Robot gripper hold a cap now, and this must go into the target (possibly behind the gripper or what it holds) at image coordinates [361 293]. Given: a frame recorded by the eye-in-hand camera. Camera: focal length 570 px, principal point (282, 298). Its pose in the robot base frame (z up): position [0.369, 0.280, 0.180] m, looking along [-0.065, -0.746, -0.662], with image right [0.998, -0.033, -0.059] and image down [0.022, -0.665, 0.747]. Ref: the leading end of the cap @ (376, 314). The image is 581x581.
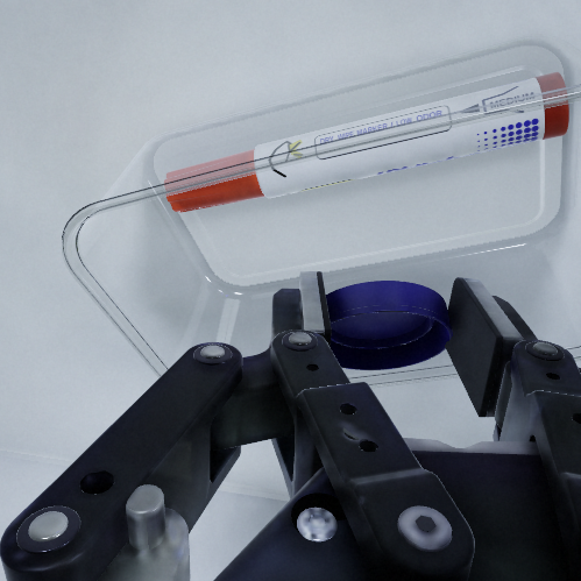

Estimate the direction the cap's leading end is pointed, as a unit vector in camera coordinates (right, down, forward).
[0.00, -0.87, 0.49]
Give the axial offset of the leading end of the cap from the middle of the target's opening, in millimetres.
13.5
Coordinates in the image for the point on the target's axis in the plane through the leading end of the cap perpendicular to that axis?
(362, 326)
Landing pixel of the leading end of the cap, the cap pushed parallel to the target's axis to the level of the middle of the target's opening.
(374, 281)
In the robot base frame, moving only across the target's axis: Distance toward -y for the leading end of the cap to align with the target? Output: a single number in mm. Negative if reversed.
5.6
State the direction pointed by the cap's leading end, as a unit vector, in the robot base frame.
[-0.05, 0.22, -0.97]
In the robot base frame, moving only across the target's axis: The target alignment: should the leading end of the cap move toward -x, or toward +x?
-x
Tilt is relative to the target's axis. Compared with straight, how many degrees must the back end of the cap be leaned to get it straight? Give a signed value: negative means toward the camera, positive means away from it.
-13°
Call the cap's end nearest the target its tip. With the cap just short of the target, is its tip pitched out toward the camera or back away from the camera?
Out toward the camera
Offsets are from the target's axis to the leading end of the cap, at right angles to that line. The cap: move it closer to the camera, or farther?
Farther
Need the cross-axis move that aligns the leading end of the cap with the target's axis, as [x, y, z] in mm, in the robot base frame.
[-3.7, -5.6, 0.0]
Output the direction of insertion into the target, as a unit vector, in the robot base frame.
[0.00, 0.00, -1.00]
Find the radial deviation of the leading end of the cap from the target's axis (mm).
6.7
